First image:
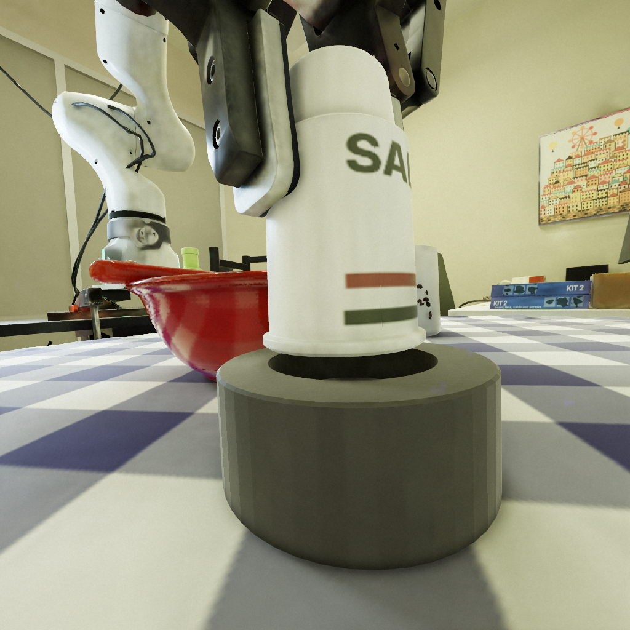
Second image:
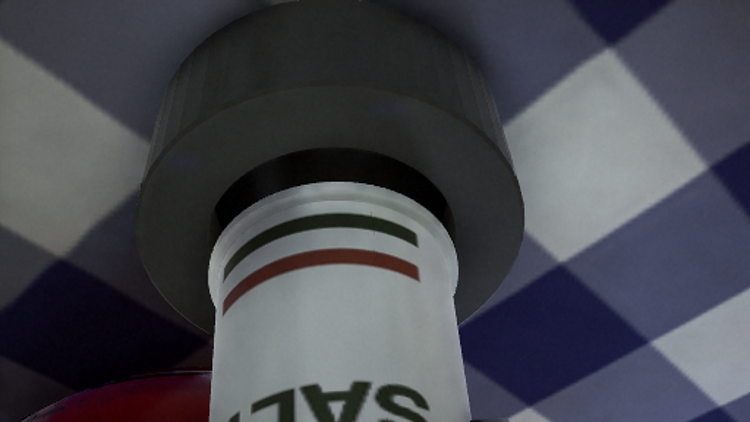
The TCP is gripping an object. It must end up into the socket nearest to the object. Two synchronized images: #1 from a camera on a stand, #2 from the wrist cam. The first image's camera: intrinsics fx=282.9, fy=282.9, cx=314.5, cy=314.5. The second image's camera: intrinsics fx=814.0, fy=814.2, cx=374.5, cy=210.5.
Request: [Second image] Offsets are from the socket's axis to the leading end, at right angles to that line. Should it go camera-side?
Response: Yes.

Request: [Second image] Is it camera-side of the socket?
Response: No.
